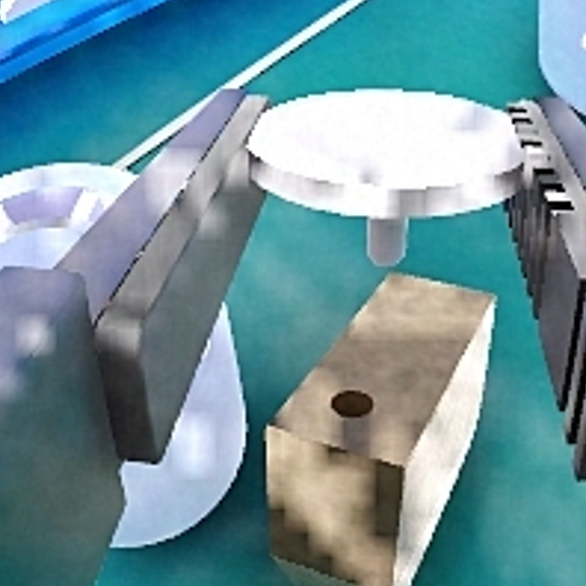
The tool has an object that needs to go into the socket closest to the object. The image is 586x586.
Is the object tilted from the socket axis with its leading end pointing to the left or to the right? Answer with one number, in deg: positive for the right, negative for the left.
+2

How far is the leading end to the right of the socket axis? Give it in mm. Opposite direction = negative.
+3.2

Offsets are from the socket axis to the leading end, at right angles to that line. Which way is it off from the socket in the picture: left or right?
Right

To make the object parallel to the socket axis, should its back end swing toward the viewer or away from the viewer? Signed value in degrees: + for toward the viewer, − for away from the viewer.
+1

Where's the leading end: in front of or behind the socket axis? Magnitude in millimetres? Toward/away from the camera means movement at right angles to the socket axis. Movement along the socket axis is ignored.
0.3 mm in front
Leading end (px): (385, 260)
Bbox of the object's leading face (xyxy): [366, 251, 404, 269]
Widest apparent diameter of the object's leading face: 38 px
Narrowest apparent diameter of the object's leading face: 18 px
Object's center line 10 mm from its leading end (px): (388, 182)
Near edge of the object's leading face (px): (385, 269)
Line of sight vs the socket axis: 51 deg
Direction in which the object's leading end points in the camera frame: [-0.02, 0.95, 0.30]
